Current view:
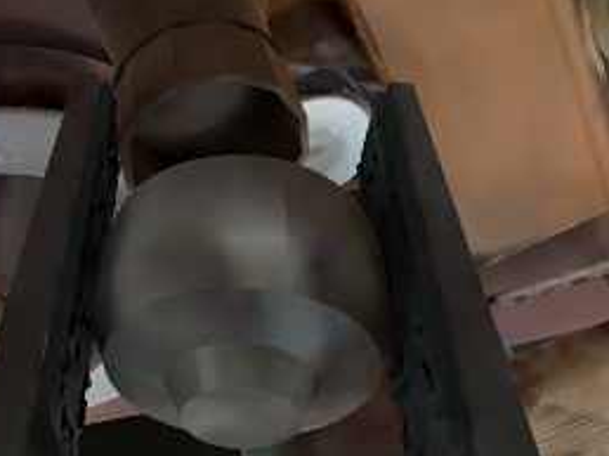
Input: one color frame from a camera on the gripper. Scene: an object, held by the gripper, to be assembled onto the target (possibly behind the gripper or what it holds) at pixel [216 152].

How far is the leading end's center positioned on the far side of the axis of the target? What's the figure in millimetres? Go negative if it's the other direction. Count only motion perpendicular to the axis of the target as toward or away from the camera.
-2.9

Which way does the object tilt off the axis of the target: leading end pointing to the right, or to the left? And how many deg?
11° right

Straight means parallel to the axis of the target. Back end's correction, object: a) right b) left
a

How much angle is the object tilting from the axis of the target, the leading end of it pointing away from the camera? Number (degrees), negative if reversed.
-1
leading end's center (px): (240, 245)
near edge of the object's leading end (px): (217, 153)
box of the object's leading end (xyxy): [111, 153, 372, 320]
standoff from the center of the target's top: 24.1 mm
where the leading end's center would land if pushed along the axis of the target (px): (215, 141)
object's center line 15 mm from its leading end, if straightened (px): (261, 331)
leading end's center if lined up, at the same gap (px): (241, 257)
